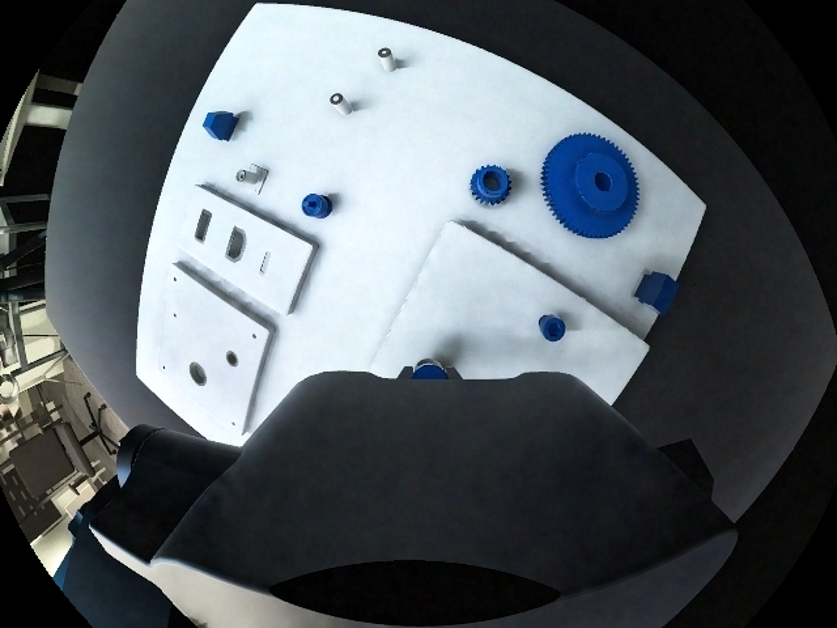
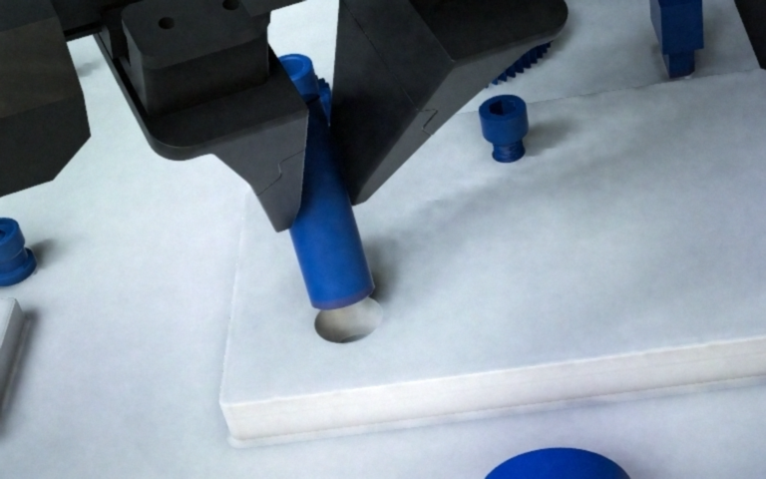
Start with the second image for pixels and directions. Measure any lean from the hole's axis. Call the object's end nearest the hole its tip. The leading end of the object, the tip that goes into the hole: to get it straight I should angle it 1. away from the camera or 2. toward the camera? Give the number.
1
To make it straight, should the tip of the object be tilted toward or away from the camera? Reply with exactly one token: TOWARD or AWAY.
AWAY
